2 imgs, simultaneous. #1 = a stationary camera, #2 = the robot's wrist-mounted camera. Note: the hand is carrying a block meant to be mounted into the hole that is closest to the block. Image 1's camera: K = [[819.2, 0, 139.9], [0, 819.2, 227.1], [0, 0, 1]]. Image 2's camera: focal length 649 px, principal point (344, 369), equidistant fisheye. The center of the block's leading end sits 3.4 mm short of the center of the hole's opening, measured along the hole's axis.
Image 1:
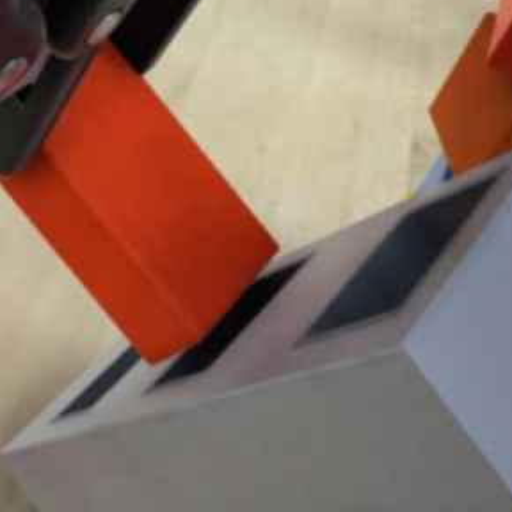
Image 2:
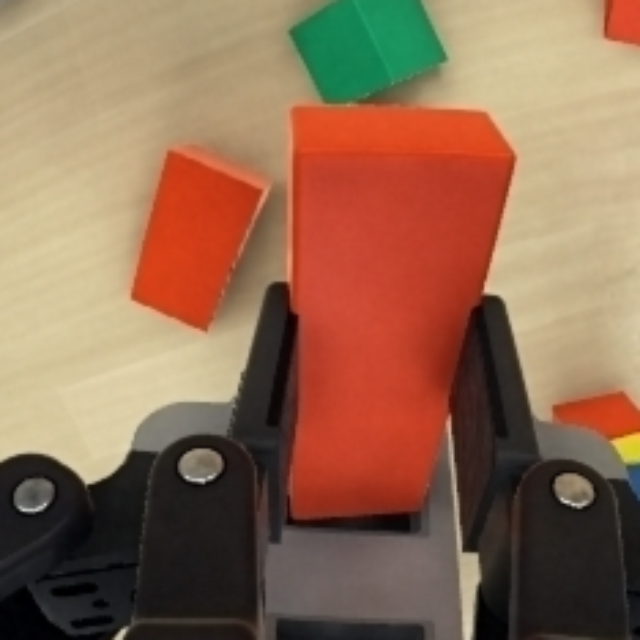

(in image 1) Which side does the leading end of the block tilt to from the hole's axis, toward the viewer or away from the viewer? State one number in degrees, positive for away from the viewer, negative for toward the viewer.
-1
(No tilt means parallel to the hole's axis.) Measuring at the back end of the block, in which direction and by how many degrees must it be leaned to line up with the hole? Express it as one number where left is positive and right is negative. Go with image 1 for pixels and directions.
-2°
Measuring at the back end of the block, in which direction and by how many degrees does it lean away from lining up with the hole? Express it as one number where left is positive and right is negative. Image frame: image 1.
+2°
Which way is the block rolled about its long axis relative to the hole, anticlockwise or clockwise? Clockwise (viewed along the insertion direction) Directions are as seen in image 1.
anticlockwise
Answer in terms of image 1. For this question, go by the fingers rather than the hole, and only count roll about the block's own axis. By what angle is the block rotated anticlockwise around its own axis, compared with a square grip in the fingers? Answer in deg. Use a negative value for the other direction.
9
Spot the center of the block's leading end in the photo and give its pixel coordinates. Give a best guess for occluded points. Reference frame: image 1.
(218, 306)
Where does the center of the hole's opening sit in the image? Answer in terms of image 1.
(231, 321)
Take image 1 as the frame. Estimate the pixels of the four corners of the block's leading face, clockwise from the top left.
(231, 277), (283, 247), (202, 342), (149, 369)
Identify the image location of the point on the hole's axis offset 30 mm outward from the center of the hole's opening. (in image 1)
(125, 183)
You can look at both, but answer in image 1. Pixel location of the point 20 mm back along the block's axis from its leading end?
(145, 216)
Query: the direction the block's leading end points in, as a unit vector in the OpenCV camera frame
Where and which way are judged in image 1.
[0.63, 0.77, 0.04]
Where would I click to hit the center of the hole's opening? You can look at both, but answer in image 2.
(352, 497)
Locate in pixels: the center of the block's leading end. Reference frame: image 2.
(353, 490)
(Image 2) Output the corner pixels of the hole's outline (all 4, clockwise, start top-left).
(287, 463), (418, 471), (421, 532), (282, 525)
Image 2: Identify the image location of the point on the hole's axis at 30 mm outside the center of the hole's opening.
(366, 421)
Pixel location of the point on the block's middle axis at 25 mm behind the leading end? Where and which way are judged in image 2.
(362, 422)
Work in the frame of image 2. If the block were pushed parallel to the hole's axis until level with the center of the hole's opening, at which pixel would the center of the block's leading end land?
(352, 497)
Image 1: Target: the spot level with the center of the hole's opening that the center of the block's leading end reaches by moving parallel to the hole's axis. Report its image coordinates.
(230, 322)
